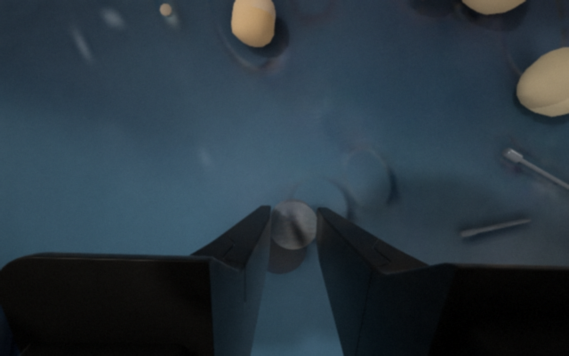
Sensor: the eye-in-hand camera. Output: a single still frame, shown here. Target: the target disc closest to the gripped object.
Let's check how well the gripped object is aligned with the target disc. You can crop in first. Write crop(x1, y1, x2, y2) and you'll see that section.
crop(210, 110, 440, 340)
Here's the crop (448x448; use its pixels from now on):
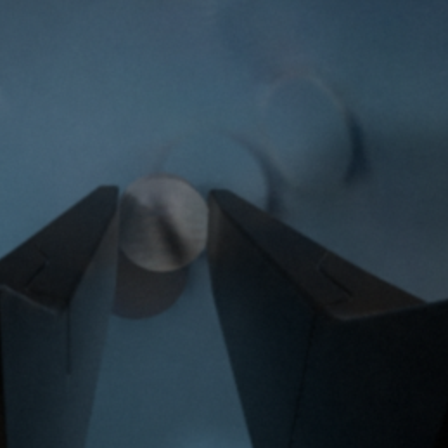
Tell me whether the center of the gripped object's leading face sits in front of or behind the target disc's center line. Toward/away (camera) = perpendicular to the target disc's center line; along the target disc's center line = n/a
In front
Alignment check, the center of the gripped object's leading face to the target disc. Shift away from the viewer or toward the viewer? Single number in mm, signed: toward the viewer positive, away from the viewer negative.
-21.5
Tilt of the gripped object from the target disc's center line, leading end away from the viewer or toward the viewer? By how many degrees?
Toward, 2.0 degrees
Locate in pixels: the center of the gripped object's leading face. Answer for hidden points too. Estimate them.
(161, 217)
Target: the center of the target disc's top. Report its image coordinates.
(136, 268)
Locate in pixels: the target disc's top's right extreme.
(189, 262)
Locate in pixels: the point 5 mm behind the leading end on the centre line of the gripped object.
(162, 224)
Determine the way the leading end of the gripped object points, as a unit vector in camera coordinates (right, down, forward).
[-0.04, -0.12, 0.99]
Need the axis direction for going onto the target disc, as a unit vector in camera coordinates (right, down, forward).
[-0.03, -0.09, 1.00]
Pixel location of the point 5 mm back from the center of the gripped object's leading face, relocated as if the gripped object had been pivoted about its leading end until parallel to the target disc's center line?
(162, 223)
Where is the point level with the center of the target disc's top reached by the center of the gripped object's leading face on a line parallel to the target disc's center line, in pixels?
(154, 189)
